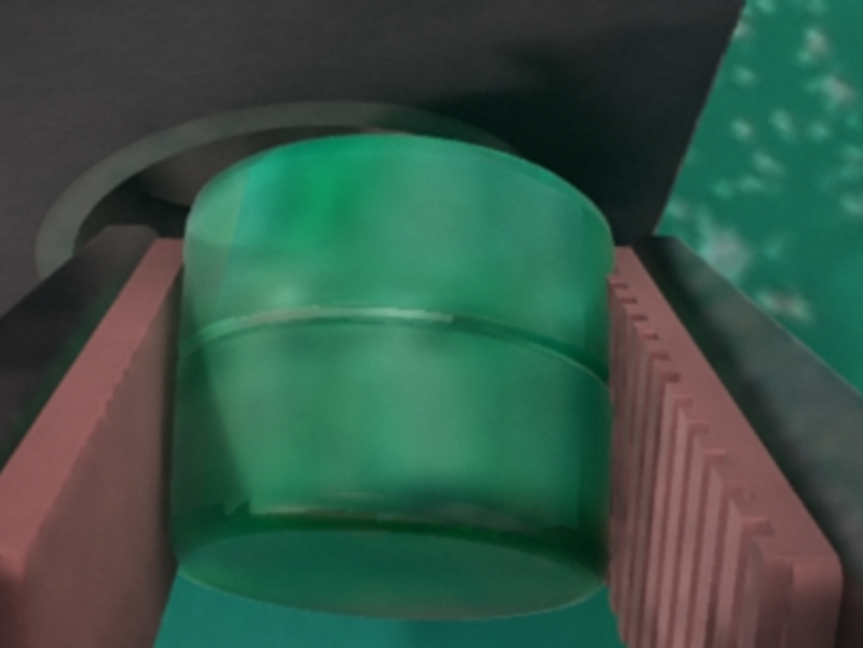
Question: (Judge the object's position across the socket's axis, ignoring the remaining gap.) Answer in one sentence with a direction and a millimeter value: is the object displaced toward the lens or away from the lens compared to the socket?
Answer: It is displaced 13.5 mm toward the lens.
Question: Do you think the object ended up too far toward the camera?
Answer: Yes
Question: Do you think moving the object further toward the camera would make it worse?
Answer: Yes
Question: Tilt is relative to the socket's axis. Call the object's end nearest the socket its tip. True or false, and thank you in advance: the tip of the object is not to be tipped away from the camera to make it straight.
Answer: False
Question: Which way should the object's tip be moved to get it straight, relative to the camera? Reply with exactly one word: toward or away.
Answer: away
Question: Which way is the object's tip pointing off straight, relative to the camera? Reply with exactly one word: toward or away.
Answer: toward
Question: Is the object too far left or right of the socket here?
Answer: right
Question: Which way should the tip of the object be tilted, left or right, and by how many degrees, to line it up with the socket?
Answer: Left, 11 degrees
